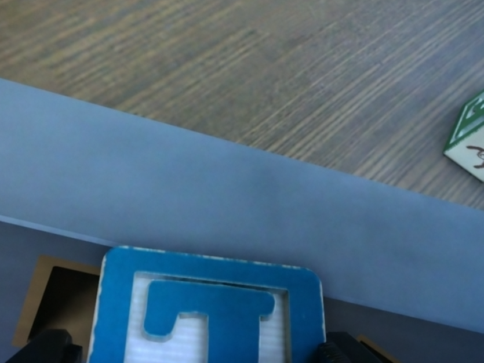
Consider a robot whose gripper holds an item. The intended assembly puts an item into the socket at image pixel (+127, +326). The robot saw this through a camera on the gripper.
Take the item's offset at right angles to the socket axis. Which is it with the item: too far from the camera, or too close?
Too close to the camera, 16.3 mm.

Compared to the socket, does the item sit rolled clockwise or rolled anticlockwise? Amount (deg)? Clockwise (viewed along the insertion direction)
Anticlockwise, 10°

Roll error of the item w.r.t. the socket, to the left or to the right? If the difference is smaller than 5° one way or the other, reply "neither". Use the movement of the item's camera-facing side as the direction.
Left

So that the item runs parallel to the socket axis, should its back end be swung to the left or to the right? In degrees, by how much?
Left, 1°

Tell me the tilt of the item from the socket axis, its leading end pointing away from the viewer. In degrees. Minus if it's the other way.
-2

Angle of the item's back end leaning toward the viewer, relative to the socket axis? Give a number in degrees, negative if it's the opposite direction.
-2
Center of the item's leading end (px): (198, 301)
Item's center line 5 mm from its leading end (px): (196, 332)
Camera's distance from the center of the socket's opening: 12.2 cm
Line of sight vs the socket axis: 65°
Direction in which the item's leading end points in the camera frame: [0.06, -0.77, 0.63]
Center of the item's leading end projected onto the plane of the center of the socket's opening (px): (199, 288)
